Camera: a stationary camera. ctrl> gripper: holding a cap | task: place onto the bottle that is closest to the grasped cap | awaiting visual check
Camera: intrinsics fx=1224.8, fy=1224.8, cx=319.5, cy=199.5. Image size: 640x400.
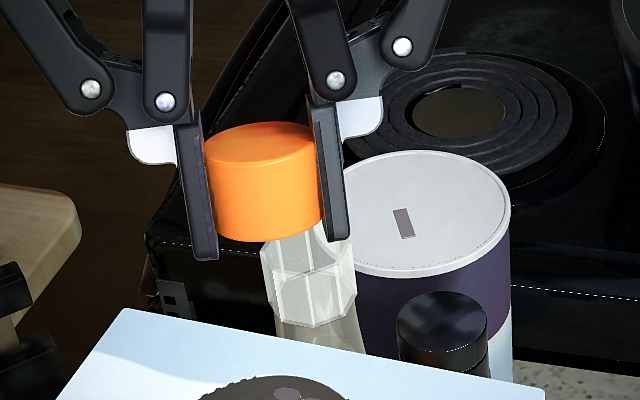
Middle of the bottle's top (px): (305, 247)
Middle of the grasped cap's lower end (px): (269, 218)
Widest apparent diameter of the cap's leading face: 113 px
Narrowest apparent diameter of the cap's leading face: 45 px
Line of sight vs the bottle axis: 51 degrees
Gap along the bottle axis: 13 mm
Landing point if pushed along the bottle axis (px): (275, 256)

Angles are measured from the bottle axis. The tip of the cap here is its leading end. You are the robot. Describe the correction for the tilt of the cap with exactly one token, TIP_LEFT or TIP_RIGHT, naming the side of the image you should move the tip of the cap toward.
TIP_RIGHT

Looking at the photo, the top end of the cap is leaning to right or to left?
right

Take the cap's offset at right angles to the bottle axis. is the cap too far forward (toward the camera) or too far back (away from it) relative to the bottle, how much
too far forward, 2 mm

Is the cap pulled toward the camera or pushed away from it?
pulled

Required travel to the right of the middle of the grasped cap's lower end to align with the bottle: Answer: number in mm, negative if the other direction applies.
9

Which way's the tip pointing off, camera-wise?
Toward the camera.

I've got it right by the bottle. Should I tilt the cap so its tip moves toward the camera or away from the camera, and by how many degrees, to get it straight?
Tip away from the camera, 13°
